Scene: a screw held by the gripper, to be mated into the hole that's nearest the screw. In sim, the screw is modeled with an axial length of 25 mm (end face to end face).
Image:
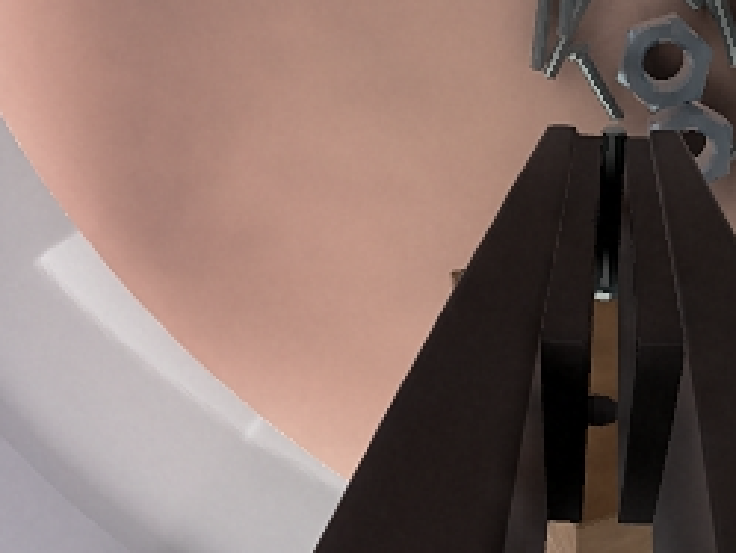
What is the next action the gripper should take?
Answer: Move the screw 2.1 mm towards the camera. Then slide it straight in.
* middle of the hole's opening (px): [597, 410]
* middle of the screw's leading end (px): [605, 295]
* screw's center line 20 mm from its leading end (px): [612, 163]
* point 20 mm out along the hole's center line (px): [602, 313]
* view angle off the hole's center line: 43°
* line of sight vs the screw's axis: 57°
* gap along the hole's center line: 21.7 mm
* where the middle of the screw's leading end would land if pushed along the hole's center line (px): [599, 401]
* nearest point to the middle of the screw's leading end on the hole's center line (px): [602, 303]
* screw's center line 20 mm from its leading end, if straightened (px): [611, 165]
